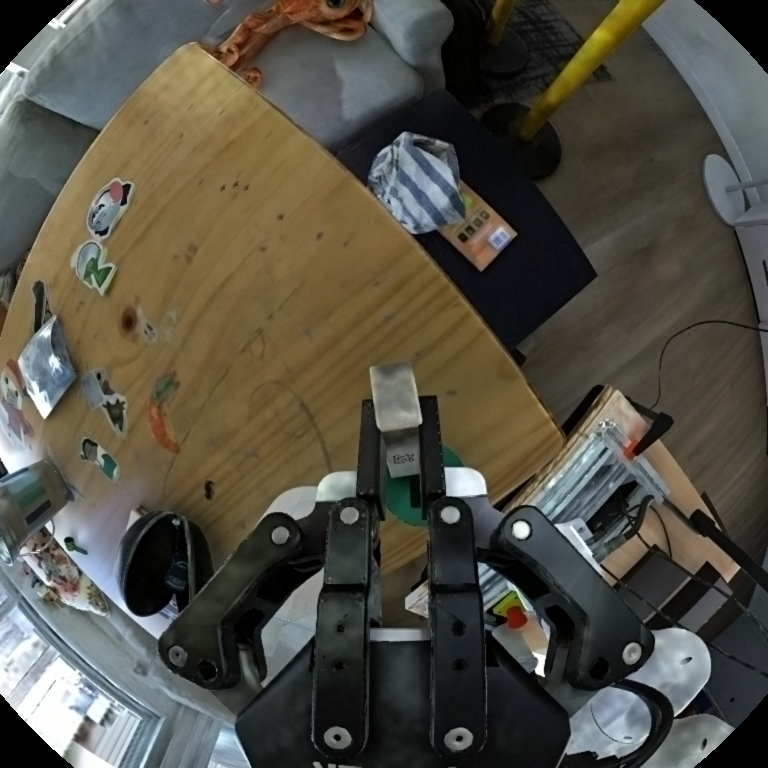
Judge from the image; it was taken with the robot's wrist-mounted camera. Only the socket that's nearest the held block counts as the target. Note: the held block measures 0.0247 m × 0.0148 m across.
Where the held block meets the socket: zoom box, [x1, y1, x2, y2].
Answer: [330, 350, 520, 540]
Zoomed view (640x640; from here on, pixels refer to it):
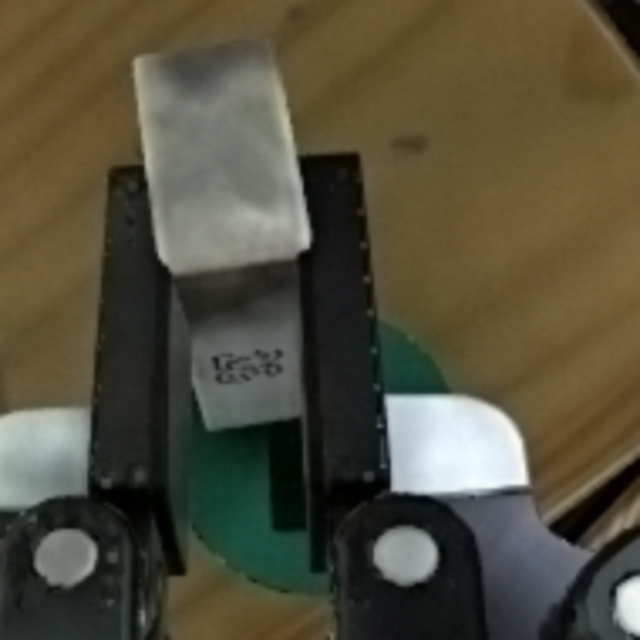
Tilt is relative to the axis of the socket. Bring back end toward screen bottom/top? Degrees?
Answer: Toward screen bottom, 5°
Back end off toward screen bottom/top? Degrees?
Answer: Toward screen top, 5°
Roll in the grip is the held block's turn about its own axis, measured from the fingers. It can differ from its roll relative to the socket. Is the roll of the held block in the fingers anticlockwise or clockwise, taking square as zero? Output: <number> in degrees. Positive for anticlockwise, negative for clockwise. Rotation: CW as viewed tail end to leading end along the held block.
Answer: 7
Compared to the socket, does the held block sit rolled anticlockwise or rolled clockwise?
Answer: anticlockwise
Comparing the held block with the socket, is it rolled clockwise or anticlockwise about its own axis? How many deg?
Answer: anticlockwise, 7°
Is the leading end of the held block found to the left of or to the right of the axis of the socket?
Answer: left
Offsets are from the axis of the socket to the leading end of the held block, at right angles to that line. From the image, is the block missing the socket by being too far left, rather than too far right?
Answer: Yes
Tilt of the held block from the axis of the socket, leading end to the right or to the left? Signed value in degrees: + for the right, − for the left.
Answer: 1
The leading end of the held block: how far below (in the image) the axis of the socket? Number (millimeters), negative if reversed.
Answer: -16
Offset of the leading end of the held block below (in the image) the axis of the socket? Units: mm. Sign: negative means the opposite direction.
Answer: -16
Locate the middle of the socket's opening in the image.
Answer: [318, 449]
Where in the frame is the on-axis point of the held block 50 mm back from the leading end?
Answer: [229, 240]
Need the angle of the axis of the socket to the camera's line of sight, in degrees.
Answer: 6°
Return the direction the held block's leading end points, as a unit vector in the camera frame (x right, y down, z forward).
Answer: [0.08, 0.45, 0.89]
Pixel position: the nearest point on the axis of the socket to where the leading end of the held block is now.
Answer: [319, 448]
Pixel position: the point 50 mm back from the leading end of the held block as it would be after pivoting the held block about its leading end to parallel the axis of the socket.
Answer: [236, 275]
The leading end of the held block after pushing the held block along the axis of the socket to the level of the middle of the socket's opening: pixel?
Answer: [242, 352]
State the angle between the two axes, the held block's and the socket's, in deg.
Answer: 5°
